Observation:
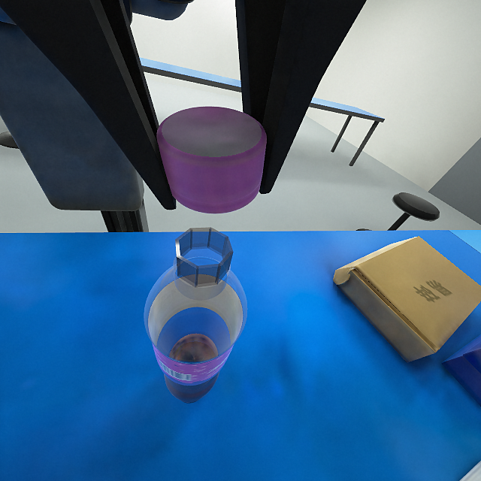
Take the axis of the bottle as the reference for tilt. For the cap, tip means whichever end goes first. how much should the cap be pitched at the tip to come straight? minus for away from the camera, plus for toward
+11.1°
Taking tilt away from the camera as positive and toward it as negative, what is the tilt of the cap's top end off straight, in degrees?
-11.1°
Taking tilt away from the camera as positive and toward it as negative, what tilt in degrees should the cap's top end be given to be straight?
+11.1°
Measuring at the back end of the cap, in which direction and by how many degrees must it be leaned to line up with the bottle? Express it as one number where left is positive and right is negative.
-7.6°
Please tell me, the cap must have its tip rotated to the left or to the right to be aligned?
To the left.
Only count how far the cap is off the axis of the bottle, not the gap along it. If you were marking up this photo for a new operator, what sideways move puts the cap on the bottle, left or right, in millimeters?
Left, 1 mm
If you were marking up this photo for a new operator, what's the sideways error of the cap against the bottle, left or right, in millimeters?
Right, 1 mm
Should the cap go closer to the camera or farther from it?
Closer
